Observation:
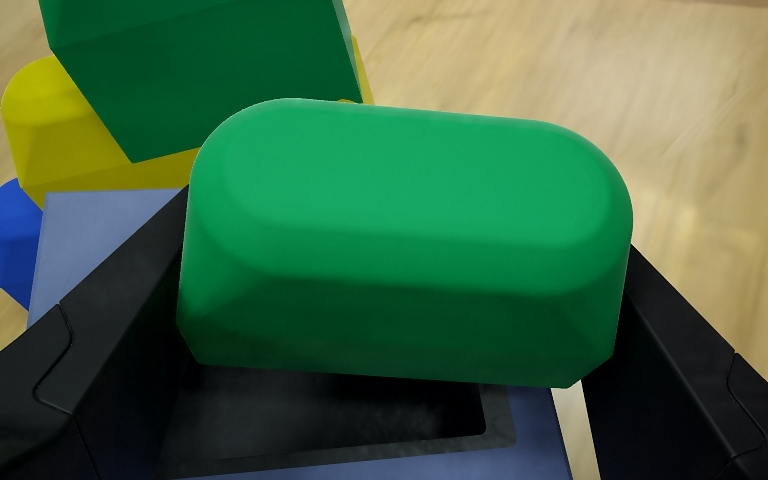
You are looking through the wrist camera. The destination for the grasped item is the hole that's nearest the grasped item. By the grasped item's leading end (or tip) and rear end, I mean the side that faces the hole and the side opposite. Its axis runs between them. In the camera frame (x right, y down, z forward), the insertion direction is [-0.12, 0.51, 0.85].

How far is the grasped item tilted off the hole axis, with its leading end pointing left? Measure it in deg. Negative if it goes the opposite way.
-1

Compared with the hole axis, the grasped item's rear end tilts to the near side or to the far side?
Near side

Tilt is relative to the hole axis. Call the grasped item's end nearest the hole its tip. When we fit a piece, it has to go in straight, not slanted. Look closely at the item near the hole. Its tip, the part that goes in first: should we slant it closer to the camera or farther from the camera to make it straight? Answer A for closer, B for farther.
A

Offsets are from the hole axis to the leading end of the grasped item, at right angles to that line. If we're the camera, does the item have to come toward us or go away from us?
toward us

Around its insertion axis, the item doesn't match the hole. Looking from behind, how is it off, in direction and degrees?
Clockwise by 9°

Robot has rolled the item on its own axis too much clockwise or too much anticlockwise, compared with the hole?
clockwise
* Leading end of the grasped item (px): [390, 289]
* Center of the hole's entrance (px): [296, 359]
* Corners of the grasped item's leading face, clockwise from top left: [221, 196], [560, 224], [572, 389], [193, 364]
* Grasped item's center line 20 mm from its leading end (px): [403, 241]
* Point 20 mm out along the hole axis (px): [298, 312]
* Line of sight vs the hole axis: 21°
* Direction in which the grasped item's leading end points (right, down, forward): [-0.09, 0.43, 0.90]
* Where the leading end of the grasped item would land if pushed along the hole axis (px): [384, 311]
